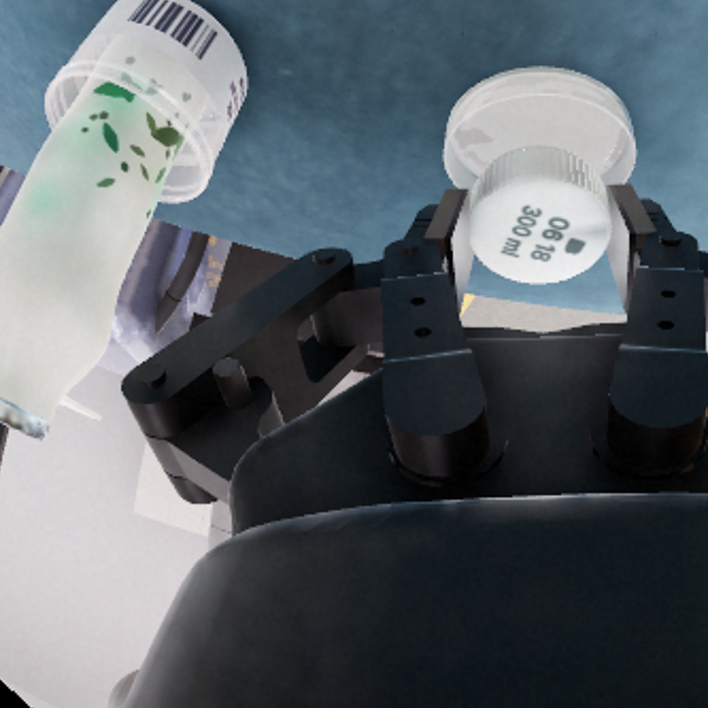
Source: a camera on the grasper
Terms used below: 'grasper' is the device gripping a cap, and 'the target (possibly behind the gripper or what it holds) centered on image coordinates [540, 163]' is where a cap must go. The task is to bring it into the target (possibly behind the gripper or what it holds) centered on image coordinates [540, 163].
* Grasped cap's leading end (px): [538, 198]
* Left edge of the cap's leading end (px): [474, 200]
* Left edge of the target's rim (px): [446, 164]
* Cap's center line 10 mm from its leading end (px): [539, 220]
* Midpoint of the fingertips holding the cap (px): [539, 224]
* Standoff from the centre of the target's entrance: 11.0 mm
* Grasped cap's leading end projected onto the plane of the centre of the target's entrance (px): [538, 170]
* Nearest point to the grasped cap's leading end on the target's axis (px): [540, 192]
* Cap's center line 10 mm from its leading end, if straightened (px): [539, 226]
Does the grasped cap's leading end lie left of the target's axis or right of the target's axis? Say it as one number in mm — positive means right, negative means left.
-0.6
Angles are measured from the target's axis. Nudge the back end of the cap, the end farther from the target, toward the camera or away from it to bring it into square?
Away from it
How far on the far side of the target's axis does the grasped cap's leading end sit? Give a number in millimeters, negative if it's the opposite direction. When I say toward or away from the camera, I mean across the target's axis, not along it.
3.4
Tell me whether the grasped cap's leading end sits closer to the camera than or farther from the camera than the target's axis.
Farther
